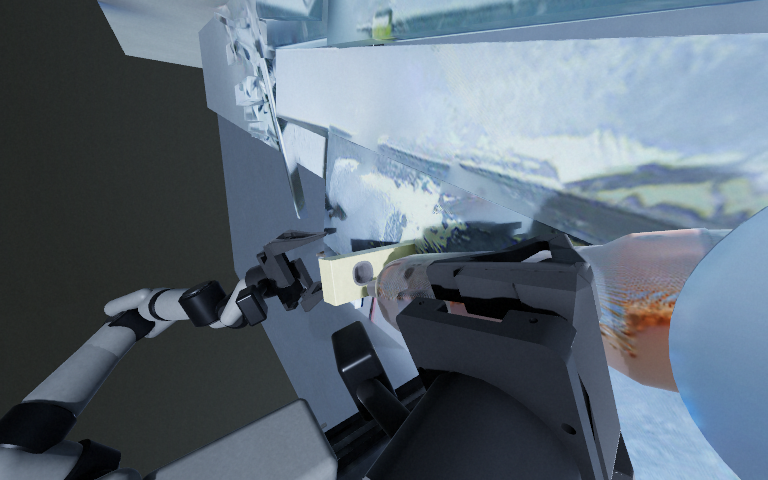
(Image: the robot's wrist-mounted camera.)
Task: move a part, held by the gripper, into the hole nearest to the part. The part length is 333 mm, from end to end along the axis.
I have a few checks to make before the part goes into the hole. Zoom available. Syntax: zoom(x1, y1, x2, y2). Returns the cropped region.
zoom(340, 230, 440, 330)
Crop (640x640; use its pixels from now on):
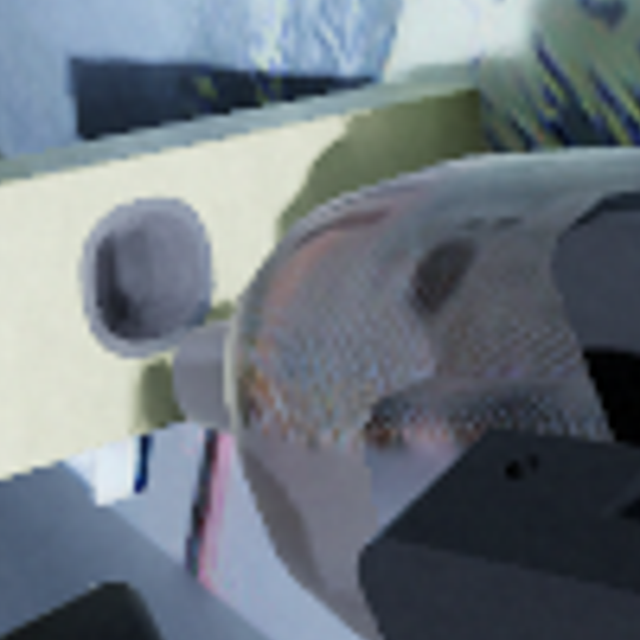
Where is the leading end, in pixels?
(211, 373)
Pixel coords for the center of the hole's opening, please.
(148, 276)
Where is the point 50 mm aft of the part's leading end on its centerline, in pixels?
(444, 388)
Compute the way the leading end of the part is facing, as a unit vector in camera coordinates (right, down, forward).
[-0.68, 0.09, 0.73]
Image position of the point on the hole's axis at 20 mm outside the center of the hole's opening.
(219, 290)
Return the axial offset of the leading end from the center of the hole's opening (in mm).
11.0 mm
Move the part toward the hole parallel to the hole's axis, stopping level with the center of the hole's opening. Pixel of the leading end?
(173, 363)
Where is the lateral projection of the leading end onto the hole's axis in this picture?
(186, 284)
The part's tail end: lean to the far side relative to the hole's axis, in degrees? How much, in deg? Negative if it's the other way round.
4
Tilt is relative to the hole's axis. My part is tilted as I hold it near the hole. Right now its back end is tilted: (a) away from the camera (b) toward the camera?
a
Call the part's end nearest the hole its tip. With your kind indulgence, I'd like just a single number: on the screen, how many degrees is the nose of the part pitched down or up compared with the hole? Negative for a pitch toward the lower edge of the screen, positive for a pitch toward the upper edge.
-7°
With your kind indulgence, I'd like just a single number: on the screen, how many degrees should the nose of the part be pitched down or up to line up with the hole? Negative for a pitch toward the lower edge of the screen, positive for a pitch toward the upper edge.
+7°
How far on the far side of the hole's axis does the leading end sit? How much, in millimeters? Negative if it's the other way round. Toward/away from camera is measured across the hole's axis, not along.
8.7
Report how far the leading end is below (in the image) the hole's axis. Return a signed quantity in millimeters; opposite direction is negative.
12.8
